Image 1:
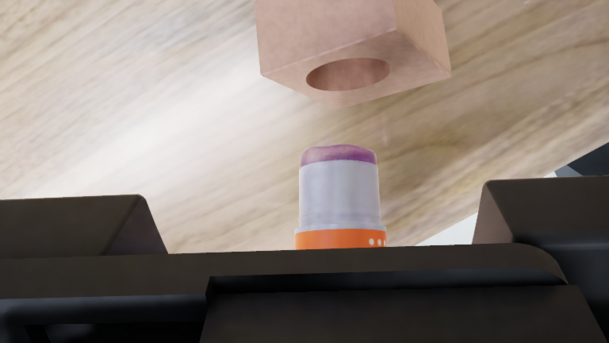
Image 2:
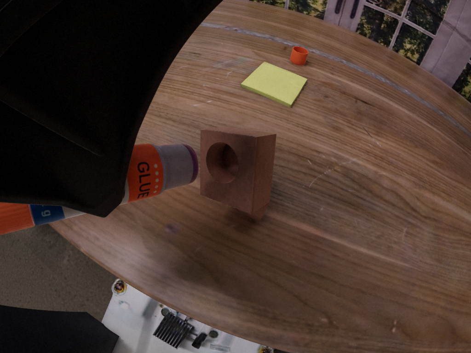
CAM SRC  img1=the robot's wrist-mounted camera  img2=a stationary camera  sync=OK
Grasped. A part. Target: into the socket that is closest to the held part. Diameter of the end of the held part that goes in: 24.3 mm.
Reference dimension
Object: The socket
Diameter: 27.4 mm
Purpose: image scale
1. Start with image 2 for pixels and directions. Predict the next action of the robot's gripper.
Swing the part's rear end 4 degrees down in the image and 2 degrees toward the camera, pivoting on its leading end. Shift the part 5.2 mm down in the image and 3.7 mm toward the camera. Then guide it straight in.
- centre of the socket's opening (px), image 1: (348, 75)
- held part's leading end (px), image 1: (337, 151)
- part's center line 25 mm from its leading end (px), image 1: (339, 232)
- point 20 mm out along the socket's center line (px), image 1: (355, 135)
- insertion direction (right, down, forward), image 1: [-0.10, -0.97, 0.21]
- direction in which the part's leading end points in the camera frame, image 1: [-0.02, -0.98, 0.22]
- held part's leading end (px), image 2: (187, 163)
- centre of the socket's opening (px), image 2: (221, 163)
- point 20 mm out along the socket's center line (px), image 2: (199, 169)
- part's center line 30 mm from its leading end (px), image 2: (141, 171)
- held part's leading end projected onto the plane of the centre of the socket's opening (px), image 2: (215, 156)
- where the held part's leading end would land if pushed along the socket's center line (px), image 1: (328, 77)
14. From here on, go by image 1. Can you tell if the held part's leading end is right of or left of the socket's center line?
left
